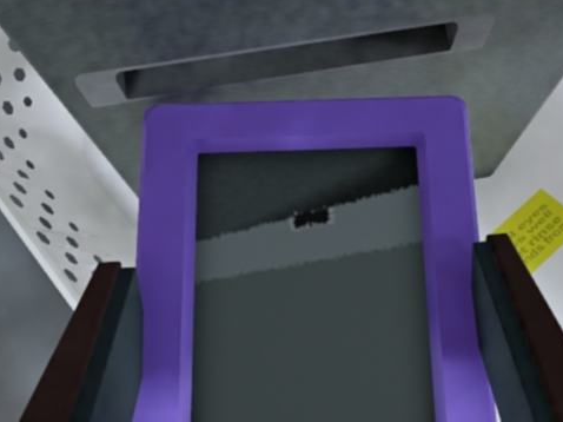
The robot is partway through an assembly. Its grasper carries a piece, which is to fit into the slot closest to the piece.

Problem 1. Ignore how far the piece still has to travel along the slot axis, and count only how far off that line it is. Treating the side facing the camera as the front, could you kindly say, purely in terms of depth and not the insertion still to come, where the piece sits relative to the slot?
Behind it
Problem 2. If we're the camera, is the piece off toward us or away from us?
away from us
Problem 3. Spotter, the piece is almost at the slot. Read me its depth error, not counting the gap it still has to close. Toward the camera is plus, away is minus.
-10 mm
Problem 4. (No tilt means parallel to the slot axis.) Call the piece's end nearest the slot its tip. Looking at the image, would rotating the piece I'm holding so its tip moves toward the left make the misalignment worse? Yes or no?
No
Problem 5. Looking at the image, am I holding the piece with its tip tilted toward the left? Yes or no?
No
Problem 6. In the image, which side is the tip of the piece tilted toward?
Right
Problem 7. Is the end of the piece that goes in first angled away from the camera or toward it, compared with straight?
away
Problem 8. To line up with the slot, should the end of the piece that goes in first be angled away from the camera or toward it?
toward
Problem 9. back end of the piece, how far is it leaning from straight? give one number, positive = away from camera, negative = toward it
-5°
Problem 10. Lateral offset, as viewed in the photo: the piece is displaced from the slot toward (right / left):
Right
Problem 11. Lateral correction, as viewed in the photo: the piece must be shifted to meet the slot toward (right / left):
Left
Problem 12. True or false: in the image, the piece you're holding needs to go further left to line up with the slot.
True
